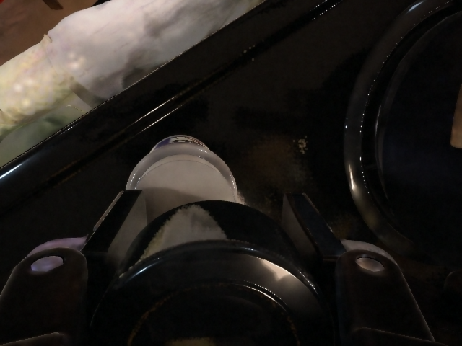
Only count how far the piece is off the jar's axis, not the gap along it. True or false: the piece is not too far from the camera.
False

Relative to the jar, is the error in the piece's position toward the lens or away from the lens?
Away from the lens

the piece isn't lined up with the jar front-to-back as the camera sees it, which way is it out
back, away from the camera

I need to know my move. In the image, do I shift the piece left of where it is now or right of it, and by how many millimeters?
Left of it, 5.4 mm

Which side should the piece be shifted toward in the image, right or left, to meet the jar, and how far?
Left, 5.4 mm

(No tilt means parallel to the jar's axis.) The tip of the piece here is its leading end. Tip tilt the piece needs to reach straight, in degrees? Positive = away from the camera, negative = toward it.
+3°

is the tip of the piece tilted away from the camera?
no

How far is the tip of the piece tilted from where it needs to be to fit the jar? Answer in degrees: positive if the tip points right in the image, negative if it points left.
+6°

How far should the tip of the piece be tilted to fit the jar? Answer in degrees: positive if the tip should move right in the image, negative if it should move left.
-6°
